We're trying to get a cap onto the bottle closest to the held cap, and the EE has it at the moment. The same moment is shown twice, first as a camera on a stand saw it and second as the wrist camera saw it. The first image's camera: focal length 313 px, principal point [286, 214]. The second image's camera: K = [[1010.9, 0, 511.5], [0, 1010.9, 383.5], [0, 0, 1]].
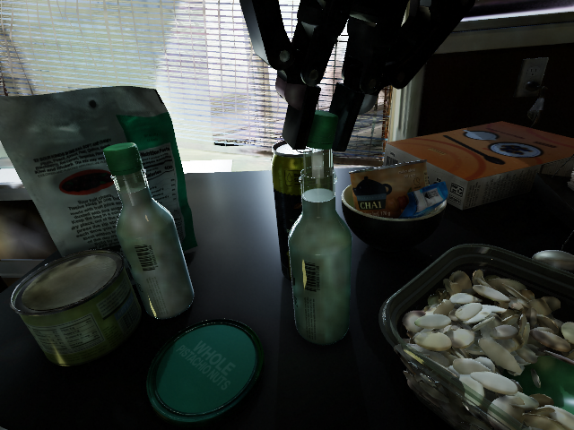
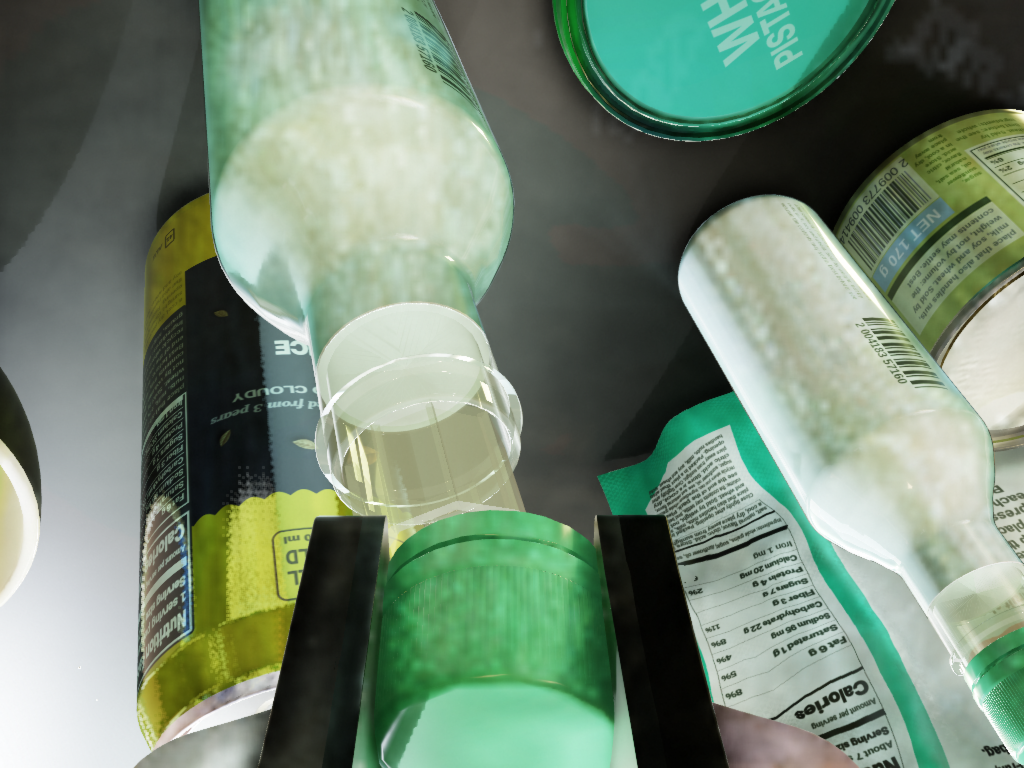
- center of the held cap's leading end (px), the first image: [313, 143]
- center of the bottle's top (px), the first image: [317, 151]
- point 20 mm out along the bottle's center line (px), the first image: [316, 120]
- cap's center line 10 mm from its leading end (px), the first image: [316, 128]
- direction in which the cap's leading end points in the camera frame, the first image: [-0.16, 0.88, 0.44]
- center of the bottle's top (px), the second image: [451, 558]
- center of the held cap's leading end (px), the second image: [496, 585]
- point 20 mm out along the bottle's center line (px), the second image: [491, 717]
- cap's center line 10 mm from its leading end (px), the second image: [497, 663]
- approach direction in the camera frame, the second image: [-0.24, -0.68, 0.69]
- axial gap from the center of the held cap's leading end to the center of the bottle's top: 5.9 mm
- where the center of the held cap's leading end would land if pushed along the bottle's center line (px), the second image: [484, 542]
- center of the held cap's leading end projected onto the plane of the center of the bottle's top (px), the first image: [313, 152]

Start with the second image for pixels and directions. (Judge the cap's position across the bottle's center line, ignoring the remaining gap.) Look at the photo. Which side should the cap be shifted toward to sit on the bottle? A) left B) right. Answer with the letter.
A

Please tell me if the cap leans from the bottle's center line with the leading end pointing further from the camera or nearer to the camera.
further

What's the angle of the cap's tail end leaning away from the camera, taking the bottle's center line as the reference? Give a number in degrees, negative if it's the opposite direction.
-6

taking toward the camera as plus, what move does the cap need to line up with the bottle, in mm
-1.3 mm

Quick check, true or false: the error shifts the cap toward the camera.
True

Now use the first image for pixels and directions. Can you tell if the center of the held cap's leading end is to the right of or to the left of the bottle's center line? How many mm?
left, 2.6 mm

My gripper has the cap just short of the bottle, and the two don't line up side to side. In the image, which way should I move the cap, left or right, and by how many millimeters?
Right, 2.6 mm
